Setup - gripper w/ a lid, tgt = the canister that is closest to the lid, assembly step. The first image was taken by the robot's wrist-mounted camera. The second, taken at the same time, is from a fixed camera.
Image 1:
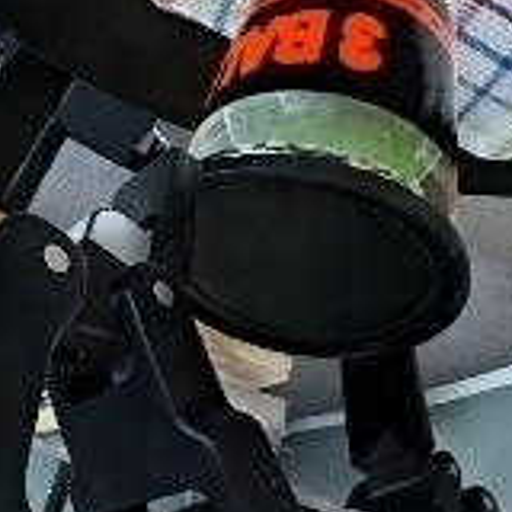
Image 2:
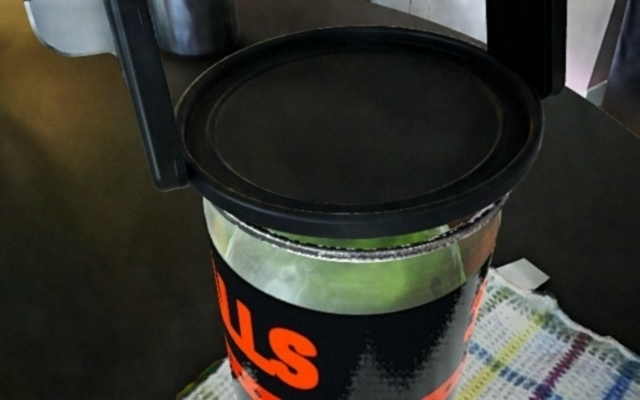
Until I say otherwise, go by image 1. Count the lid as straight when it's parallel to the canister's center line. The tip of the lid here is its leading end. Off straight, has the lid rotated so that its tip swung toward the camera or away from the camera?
Away from the camera

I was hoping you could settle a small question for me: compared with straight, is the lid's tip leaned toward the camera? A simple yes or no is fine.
No

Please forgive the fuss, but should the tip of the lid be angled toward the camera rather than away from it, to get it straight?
Yes
